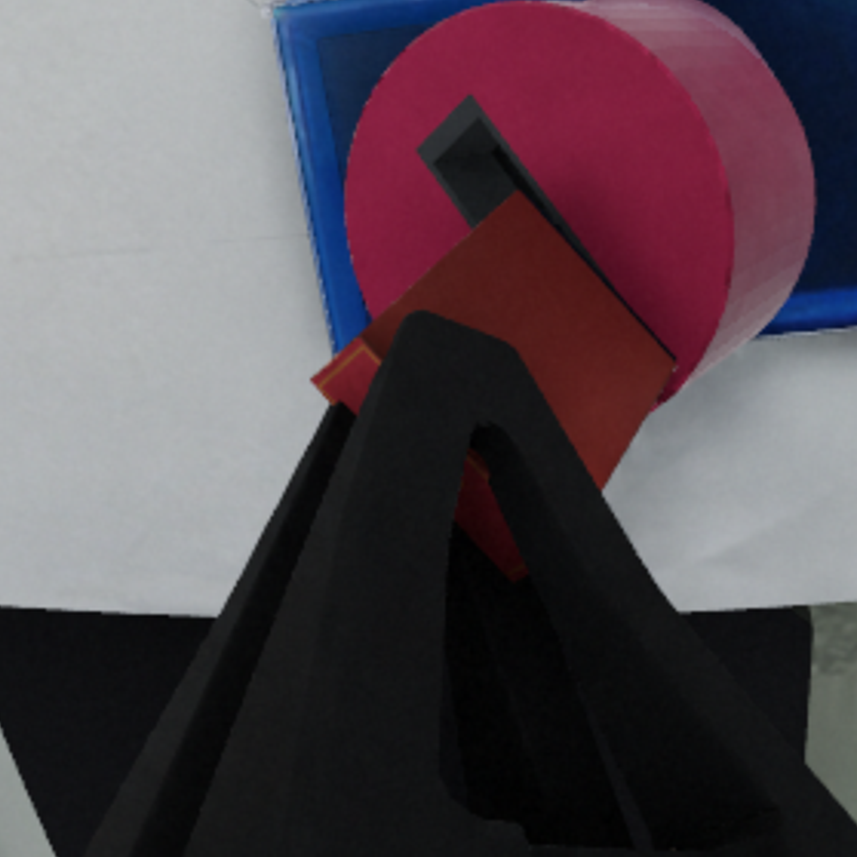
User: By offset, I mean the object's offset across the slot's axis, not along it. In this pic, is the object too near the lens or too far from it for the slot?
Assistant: Too near
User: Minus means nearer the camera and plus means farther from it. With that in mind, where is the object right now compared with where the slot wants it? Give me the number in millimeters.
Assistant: -9.2 mm
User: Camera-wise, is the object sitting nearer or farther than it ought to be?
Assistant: nearer
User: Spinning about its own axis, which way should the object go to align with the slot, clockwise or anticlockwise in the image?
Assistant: It should go anticlockwise.
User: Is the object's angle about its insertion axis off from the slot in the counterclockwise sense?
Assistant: No.
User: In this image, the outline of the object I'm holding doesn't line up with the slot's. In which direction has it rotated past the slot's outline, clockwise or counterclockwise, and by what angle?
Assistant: Clockwise, 2°.
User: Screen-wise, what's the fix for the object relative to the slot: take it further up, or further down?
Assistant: Take it further up on the screen.
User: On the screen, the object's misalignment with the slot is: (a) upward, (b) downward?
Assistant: (b) downward
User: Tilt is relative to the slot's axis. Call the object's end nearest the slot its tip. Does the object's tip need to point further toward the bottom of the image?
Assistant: Yes
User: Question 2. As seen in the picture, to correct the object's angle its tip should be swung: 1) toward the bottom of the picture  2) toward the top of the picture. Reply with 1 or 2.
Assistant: 1
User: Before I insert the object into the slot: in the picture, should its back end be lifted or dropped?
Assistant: Lifted
